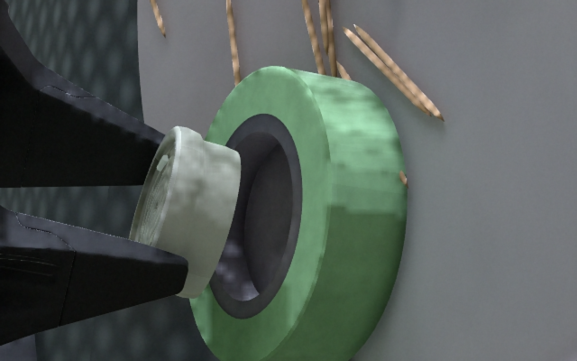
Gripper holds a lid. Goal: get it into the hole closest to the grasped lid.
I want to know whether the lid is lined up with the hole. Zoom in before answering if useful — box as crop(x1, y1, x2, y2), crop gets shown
crop(110, 21, 450, 361)
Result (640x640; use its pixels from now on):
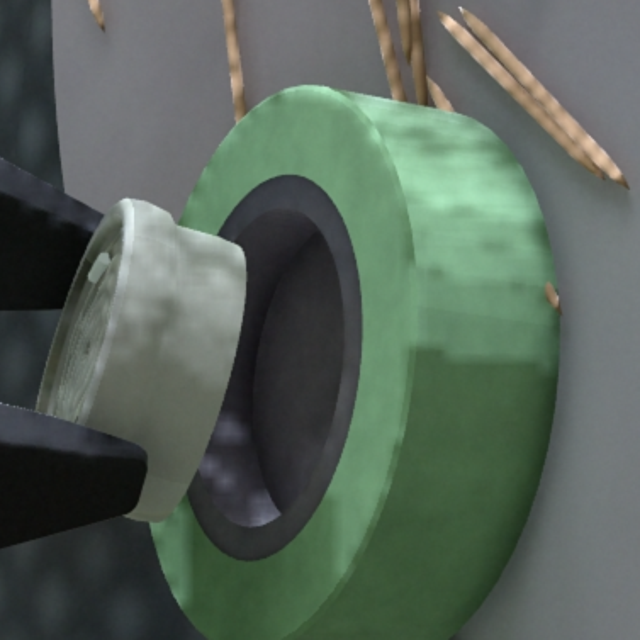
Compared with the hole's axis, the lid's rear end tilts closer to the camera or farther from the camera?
Farther
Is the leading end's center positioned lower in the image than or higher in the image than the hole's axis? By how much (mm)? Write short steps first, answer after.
Leading end at (194, 383), hole at (263, 366)
Gap along the axis ≈ 10.2 mm
Pushed straight in, it lands at (250, 390)
Its miss has a component of 25.1 px down in the image
Scale that way ≈ 6.17 px/mm
Offset = 25.1 / 6.17 = 4.1 mm
Answer: 4.1 mm lower
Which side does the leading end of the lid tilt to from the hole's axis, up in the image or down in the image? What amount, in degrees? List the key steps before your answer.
Leading end at (194, 383)
20 mm back along its center line: (76, 348)
If it were straight, that would be at (80, 368)
The difference has a component of 19.4 px up in the image
At about 6.34 px/mm, that's 19.4 / 6.34 = 3.1 mm
Its rear end leans asin(3.1 / 20) = 9° that way, so its leading end points down in the image
Answer: 9° down
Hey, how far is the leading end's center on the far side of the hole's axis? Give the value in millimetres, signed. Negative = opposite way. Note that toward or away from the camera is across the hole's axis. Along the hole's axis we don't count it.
3.4
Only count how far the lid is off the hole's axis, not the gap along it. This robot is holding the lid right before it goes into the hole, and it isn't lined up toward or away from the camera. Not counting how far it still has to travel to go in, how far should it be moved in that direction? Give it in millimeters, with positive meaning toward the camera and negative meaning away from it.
+3.4 mm
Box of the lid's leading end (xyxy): [145, 243, 246, 524]
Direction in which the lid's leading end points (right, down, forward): [0.92, 0.28, 0.25]
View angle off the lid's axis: 78°
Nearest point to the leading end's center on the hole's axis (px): (207, 359)
